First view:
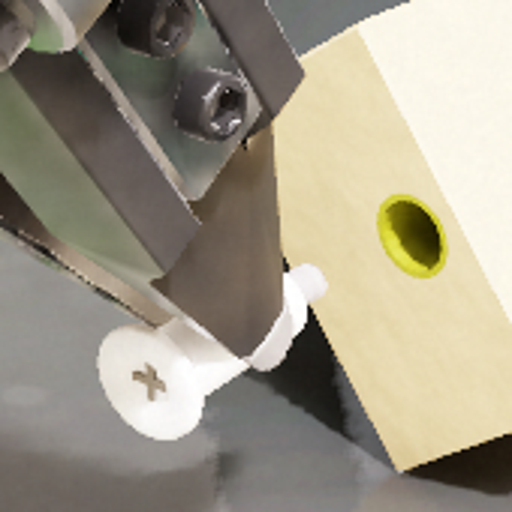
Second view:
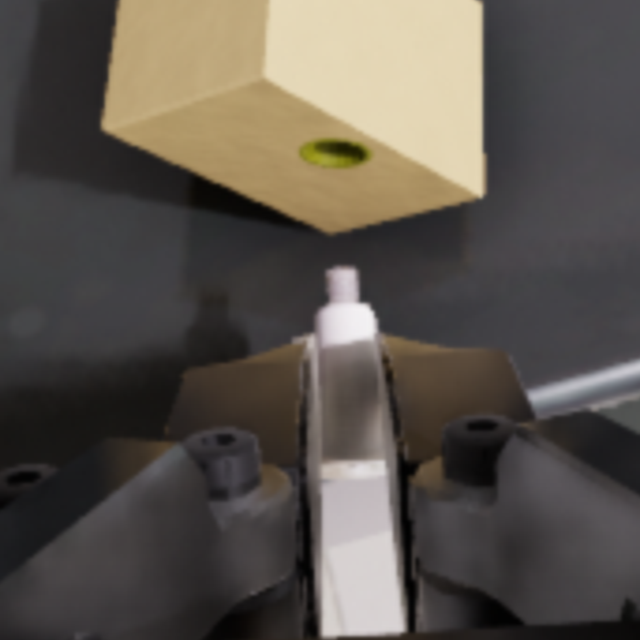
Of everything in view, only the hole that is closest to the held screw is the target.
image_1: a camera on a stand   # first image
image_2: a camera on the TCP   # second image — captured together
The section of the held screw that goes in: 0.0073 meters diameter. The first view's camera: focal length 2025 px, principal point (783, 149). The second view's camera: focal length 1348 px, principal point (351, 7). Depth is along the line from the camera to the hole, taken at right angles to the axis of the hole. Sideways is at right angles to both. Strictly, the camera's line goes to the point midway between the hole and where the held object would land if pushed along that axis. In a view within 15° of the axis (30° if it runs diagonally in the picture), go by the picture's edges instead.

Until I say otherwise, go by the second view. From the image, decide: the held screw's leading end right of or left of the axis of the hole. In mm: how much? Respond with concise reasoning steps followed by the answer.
Leading end at (341, 269), hole at (335, 153)
Gap along the axis ≈ 16.3 mm
Pushed straight in, it lands at (346, 146)
Its miss has a component of 11.3 px right
Scale that way ≈ 7.81 px/mm
Offset = 11.3 / 7.81 = 1.4 mm
So: right, 1.4 mm
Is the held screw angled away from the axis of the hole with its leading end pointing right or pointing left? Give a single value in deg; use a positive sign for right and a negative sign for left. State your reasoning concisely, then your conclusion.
Leading end at (341, 269)
20 mm back along its center line: (350, 439)
If it were straight, that would be at (334, 439)
The difference has a component of 16.2 px right
At about 8.76 px/mm, that's 16.2 / 8.76 = 1.8 mm
Its rear end leans asin(1.8 / 20) = 5° that way, so its leading end points left
So: -5
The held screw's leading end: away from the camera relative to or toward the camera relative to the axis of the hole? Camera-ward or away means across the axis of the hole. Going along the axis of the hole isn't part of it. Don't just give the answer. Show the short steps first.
The second view: leading end at (341, 269), hole at (335, 153)
The first view: leading end at (313, 278), hole at (411, 236)
Let g be the gap along the axis, d the offset away from the second view's camera, and s the offset to the right in the second view
s ≈ 1.4 mm
In the second view it looks 14.0 mm out along the axis: 0.92 g + 0.39 d = 14.0
In the first view it looks -0.9 mm across the axis (down is positive): 0.74 d + 0.67 s = -0.9
Solving: g = 16.3 mm, d = -2.5 mm
So: toward
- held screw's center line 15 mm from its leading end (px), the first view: (209, 345)
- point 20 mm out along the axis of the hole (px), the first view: (274, 310)
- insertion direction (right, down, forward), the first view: [0.52, -0.33, 0.79]
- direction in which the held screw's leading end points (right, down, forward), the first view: [0.44, -0.35, 0.83]
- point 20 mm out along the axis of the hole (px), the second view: (328, 305)
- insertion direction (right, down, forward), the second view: [0.04, -0.87, 0.49]
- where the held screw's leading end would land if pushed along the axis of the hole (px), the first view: (423, 220)
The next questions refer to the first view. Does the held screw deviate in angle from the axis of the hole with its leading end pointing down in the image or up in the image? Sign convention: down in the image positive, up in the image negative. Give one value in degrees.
-3
